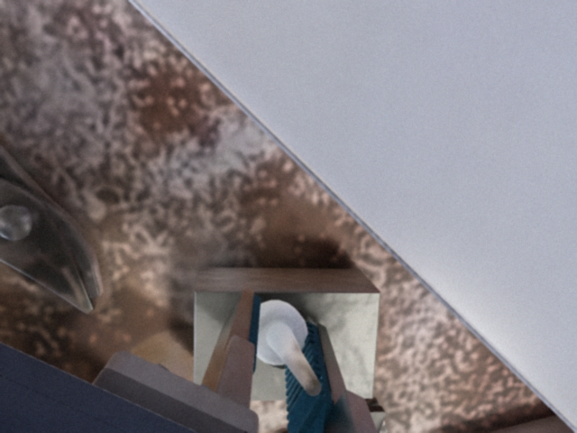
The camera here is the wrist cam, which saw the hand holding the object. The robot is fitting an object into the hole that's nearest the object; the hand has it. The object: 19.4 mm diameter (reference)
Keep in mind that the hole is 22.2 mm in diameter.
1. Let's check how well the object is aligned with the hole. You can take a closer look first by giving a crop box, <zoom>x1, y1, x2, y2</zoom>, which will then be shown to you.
<zoom>100, 203, 330, 433</zoom>
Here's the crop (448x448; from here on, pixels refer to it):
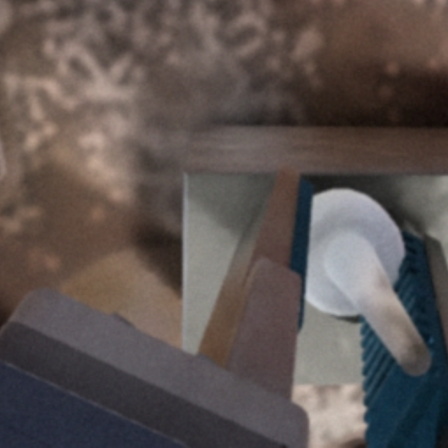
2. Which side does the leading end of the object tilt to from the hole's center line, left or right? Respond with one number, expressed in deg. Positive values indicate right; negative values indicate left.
-5
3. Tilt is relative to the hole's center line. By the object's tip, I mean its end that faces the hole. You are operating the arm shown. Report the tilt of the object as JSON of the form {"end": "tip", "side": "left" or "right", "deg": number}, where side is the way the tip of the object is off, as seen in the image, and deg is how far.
{"end": "tip", "side": "left", "deg": 5}
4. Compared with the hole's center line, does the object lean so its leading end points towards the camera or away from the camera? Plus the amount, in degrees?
12 deg away
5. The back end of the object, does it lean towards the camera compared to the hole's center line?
yes
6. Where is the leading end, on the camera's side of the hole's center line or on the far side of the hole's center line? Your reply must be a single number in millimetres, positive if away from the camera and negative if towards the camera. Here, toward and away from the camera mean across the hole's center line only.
-6.4
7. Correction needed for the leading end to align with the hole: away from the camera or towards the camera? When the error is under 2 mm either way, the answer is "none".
away
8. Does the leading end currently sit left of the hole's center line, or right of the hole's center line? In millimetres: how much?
3.7 mm left
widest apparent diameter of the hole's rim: 124 px
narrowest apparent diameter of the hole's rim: 115 px
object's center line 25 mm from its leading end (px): [357, 271]
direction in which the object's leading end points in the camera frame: [-0.14, 0.06, 0.99]
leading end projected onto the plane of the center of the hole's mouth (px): [337, 238]
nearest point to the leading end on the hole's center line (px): [366, 271]
